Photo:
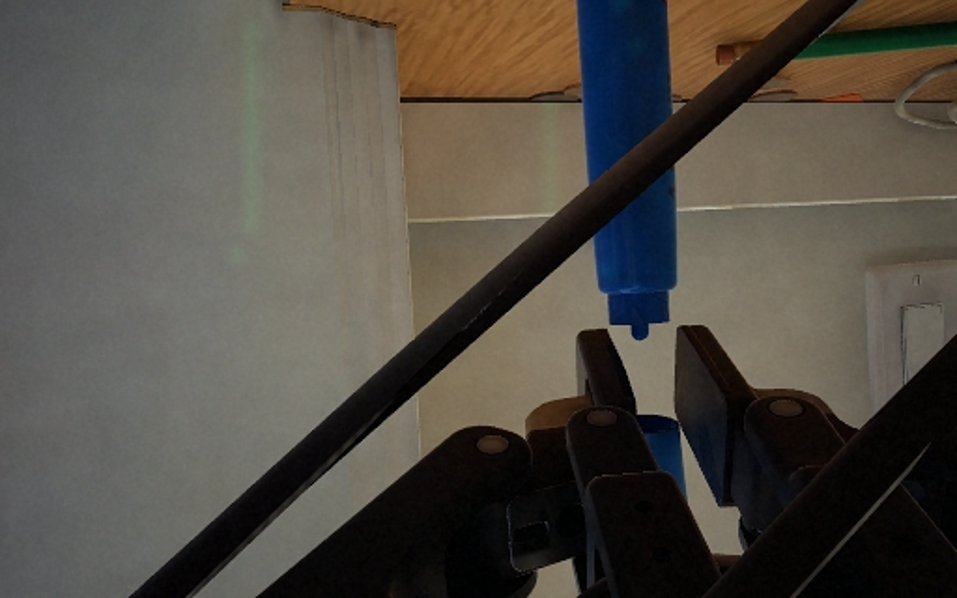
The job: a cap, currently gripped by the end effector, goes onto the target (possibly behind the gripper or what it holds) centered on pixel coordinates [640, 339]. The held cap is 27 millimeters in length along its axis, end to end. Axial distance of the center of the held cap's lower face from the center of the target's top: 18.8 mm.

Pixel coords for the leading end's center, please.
[644, 422]
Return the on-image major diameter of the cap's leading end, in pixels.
69
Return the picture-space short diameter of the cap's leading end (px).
19
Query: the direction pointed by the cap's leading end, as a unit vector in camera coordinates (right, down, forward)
[-0.05, -0.99, -0.12]
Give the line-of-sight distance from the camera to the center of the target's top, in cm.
16.0 cm
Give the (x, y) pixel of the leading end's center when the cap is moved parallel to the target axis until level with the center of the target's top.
[640, 336]
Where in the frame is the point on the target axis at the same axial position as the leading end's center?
[645, 430]
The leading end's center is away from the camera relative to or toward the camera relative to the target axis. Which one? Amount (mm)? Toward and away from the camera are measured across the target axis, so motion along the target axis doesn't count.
Can't tell exactly from this view: probably between 4 mm away and 23 mm away. A closer look or another angle would help.
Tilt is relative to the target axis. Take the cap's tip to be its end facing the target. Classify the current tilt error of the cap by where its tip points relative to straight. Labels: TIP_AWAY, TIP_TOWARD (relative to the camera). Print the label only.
TIP_TOWARD
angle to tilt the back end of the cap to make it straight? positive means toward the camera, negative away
+5°
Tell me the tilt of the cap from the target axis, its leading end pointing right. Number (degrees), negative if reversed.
1
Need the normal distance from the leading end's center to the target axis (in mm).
8
